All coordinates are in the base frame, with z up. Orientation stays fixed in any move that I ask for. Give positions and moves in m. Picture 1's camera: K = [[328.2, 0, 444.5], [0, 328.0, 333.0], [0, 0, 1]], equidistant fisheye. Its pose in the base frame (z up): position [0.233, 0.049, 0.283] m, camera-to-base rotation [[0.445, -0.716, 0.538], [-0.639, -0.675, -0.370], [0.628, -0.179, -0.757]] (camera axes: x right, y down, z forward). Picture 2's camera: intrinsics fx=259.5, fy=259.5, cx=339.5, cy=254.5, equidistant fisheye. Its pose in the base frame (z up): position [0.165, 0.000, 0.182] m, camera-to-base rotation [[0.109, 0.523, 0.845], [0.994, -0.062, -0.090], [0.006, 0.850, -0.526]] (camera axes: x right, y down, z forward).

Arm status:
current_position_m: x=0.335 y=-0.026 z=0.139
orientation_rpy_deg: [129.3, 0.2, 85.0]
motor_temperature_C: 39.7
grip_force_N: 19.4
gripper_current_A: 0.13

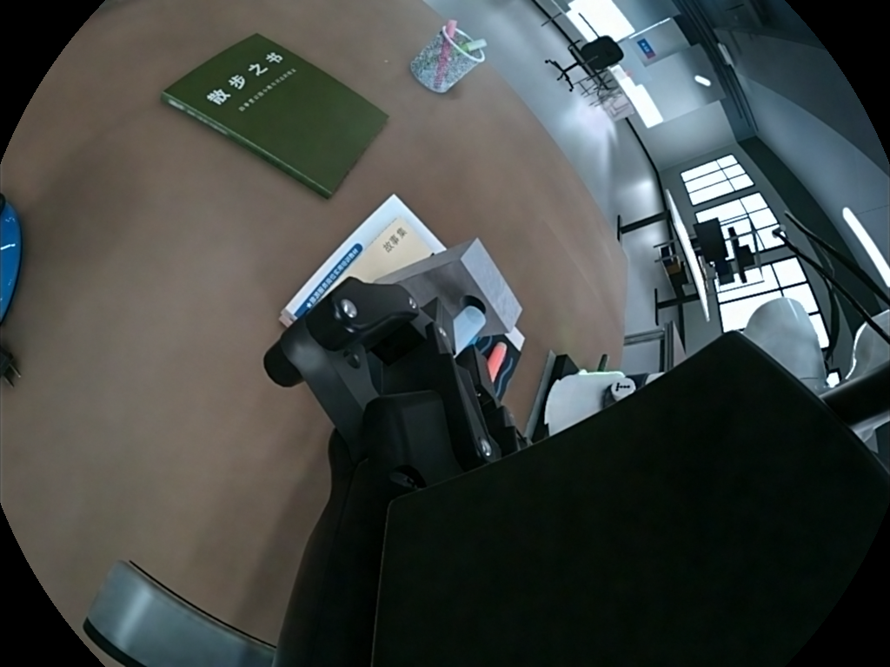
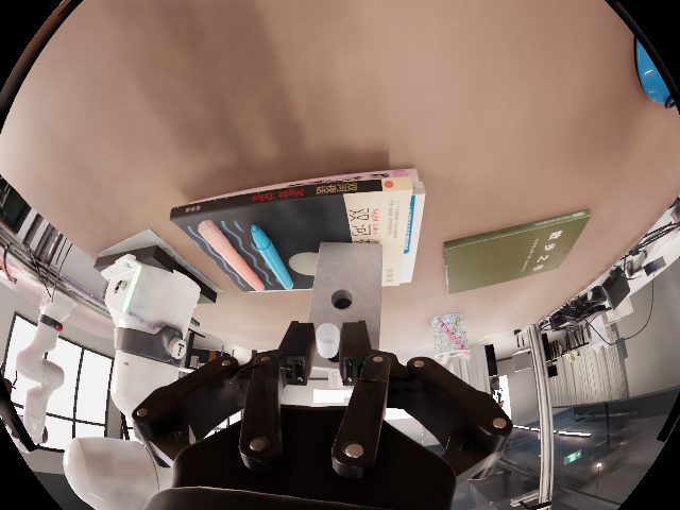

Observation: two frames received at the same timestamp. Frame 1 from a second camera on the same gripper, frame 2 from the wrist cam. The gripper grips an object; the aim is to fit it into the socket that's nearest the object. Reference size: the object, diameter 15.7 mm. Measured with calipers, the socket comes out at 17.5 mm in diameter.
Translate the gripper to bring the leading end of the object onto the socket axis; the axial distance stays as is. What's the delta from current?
x=0.000 y=0.006 z=0.002
